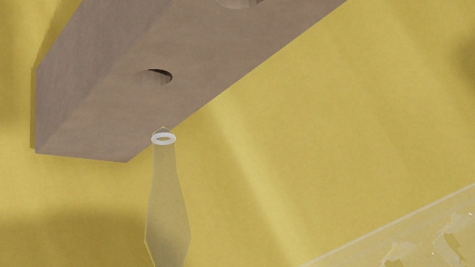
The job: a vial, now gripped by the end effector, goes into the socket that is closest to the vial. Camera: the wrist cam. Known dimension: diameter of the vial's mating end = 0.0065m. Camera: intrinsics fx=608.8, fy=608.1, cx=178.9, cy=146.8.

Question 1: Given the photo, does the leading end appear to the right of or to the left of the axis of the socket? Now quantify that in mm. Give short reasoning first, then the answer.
Leading end at (163, 126), socket at (152, 78)
Gap along the axis ≈ 9.7 mm
Pushed straight in, it lands at (160, 85)
Its miss has a component of 7.9 px to the right
Scale that way ≈ 4.6 px/mm
Offset = 7.9 / 4.6 = 1.7 mm
Answer: Right, 1.7 mm

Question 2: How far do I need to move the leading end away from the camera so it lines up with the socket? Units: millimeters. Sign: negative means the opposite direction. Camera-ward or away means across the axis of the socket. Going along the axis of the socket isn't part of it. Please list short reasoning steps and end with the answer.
Leading end at (163, 126), socket at (152, 78)
Gap along the axis ≈ 9.7 mm
Pushed straight in, it lands at (160, 85)
Its miss has a component of 7.3 px further from the camera
Scale that way ≈ 2.0 px/mm
Offset = 7.3 / 2.0 = 3.6 mm
Answer: -3.6

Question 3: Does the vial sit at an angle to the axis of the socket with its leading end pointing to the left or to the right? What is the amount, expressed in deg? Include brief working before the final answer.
Leading end at (163, 126)
20 mm back along its center line: (167, 215)
If it were straight, that would be at (168, 217)
The difference has a component of 1.3 px to the left
At about 4.92 px/mm, that's 1.3 / 4.92 = 0.3 mm
Its rear end leans asin(0.3 / 20) = 1° that way, so its leading end points to the right
Answer: Right, 1 degree

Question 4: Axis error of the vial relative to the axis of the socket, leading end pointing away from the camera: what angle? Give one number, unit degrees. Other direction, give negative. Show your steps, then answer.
If it were straight, the vial would be seen about 68° from end-on
It's seen about 65° from end-on
Its rear end leans 68 - 65 = 3° nearer to the camera, so its leading end points further from the camera
Answer: 3

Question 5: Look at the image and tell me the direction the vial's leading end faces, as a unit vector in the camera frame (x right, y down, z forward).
[-0.05, -0.92, 0.40]

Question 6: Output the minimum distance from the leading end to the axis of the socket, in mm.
4.0 mm
